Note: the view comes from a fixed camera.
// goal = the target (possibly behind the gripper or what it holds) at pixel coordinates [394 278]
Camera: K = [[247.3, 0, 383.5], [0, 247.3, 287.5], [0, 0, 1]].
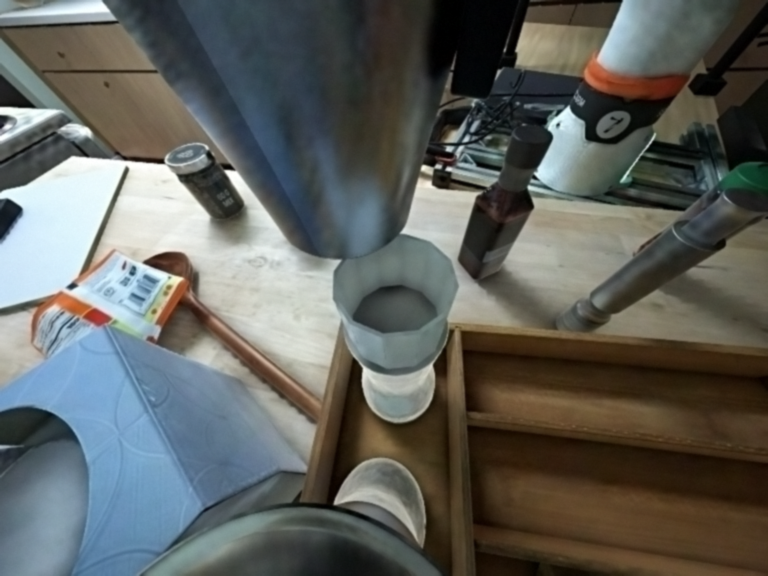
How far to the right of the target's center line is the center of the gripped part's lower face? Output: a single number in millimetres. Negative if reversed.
-13.4

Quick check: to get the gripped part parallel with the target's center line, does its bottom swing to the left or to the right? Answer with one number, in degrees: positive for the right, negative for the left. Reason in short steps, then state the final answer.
Bottom at [344, 208]
50 mm back along its center line: [310, 9]
If it were straight, that would be at [299, 7]
The difference has a component of 11.6 px to the right
At about 5.01 px/mm, that's 11.6 / 5.01 = 2.3 mm
Its top leans asin(2.3 / 50) = 3° that way, so its bottom points to the left
Answer: 3

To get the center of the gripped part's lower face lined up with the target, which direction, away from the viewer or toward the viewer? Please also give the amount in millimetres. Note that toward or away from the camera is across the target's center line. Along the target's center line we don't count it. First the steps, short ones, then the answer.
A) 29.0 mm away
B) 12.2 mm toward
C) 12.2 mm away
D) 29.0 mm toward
Bottom at [344, 208], target at [394, 278]
Gap along the axis ≈ 8.5 mm
Pushed straight on, it lands at [348, 225]
Its miss has a component of 58.9 px away from the viewer
Scale that way ≈ 2.03 px/mm
Offset = 58.9 / 2.03 = 29.0 mm
Answer: D

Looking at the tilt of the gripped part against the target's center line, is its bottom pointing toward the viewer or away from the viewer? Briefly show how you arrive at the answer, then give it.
Bottom at [344, 208]
50 mm back along its center line: [310, 9]
If it were straight, that would be at [299, 7]
The difference has a component of 2.6 px toward the viewer
At about 1.07 px/mm, that's 2.6 / 1.07 = 2.4 mm
Its top leans asin(2.4 / 50) = 3° that way, so its bottom points away from the viewer
Answer: Away
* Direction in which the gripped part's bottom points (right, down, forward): [0.00, 0.51, 0.86]
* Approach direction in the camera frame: [0.05, 0.54, 0.84]
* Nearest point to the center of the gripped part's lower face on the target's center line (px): [393, 262]
